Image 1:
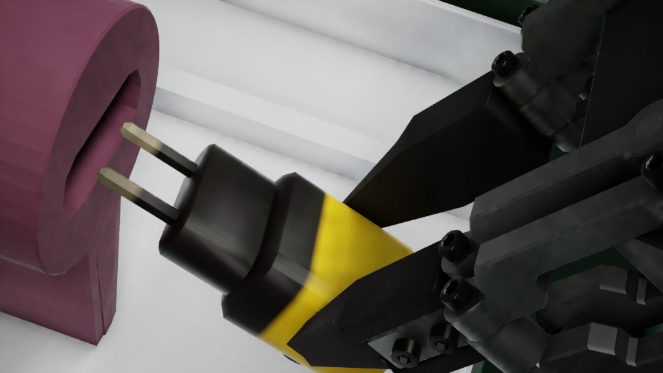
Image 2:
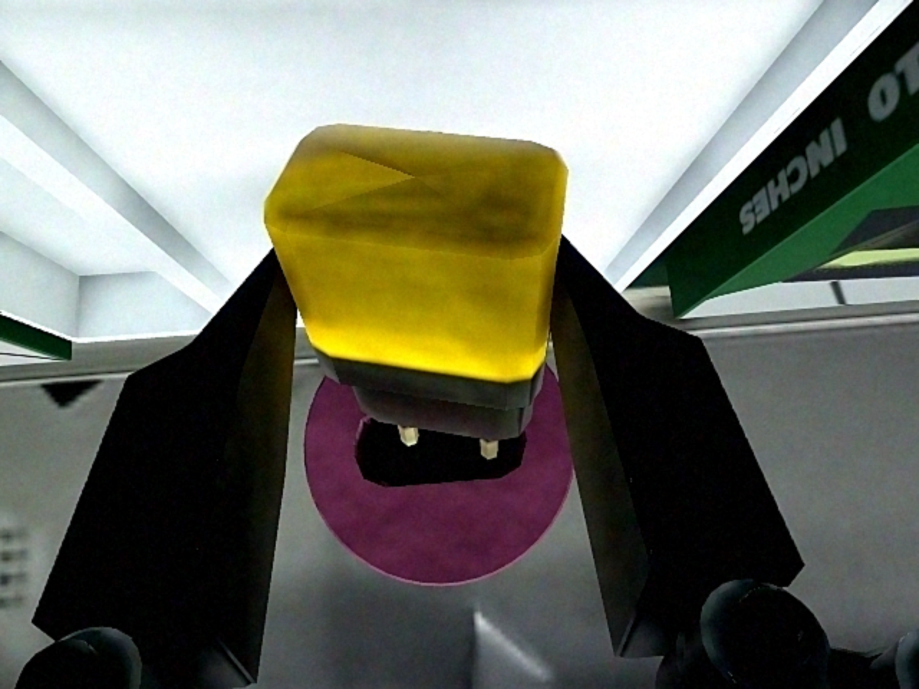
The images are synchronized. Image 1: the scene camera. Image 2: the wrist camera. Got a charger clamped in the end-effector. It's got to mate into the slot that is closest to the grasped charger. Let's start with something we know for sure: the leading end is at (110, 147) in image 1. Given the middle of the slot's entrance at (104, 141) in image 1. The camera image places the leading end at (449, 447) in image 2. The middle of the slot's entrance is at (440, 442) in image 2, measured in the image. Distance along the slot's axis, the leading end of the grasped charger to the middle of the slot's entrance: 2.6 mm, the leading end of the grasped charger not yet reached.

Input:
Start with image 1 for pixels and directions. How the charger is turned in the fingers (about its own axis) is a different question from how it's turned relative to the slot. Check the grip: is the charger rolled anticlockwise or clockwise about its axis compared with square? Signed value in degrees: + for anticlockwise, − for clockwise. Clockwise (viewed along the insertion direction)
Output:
-15.8
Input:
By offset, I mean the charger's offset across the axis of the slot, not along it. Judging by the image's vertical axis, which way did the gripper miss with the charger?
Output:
Down
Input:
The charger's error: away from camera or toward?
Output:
Toward the camera.
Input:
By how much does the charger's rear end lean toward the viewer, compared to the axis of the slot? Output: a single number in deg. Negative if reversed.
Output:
-20.9
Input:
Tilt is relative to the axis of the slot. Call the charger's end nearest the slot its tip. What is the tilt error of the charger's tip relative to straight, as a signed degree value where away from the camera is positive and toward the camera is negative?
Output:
-20.9°
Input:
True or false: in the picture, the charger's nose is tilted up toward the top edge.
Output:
True
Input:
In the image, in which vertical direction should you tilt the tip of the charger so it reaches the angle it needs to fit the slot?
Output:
Down
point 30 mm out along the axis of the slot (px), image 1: (232, 185)
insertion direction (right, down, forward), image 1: [-0.94, -0.32, 0.08]
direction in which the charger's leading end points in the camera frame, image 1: [-0.81, -0.53, -0.26]
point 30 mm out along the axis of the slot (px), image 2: (438, 433)
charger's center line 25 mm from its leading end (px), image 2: (442, 387)
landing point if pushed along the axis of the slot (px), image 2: (449, 448)
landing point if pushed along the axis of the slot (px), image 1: (99, 144)
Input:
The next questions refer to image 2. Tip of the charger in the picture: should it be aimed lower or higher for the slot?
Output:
higher
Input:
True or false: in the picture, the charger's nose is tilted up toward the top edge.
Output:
False
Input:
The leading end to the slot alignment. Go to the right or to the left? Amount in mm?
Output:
2.2 mm left
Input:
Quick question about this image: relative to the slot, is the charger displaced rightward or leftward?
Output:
It's displaced rightward.
